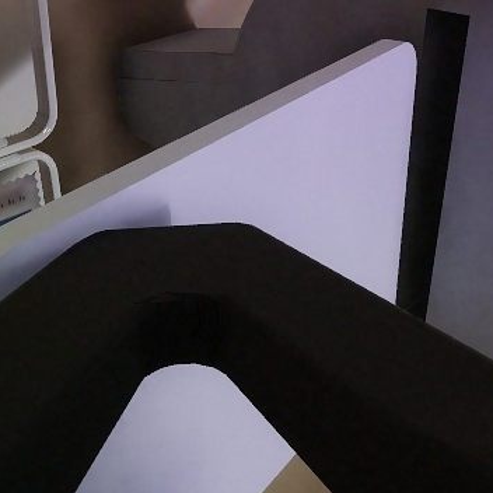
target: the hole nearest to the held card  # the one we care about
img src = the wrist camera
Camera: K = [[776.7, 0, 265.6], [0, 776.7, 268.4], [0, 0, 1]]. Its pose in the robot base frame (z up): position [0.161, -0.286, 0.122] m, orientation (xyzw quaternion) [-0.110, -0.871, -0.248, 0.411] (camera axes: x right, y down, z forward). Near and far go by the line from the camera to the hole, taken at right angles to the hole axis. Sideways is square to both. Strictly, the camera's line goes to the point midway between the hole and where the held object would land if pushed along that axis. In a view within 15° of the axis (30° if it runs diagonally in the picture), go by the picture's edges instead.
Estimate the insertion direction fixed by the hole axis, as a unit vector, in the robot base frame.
[-1.00, 0.00, 0.00]

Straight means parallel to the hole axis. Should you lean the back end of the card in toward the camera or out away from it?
away

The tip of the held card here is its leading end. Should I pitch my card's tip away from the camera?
No.

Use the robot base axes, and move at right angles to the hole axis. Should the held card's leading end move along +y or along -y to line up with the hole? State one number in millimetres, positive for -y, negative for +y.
0.8

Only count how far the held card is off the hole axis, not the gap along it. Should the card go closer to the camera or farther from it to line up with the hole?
Closer

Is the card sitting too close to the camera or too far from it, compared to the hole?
Too far

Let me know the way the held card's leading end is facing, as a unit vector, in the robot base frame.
[-0.99, 0.00, -0.12]

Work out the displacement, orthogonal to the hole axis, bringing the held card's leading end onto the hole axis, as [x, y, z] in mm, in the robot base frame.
[0.0, -0.8, 2.2]

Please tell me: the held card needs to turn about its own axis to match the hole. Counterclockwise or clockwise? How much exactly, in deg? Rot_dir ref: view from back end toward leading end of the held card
clockwise, 2°

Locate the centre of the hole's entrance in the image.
x=424, y=191

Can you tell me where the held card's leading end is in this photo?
x=394, y=203

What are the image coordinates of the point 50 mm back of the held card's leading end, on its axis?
x=194, y=374

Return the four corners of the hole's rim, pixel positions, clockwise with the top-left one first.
x=427, y=7, x=470, y=15, x=422, y=340, x=389, y=326

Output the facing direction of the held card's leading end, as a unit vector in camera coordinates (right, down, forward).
[0.55, -0.43, 0.72]

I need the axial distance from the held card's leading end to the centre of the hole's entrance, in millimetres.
5.2 mm

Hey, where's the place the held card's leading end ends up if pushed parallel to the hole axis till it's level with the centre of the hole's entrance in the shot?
x=411, y=192
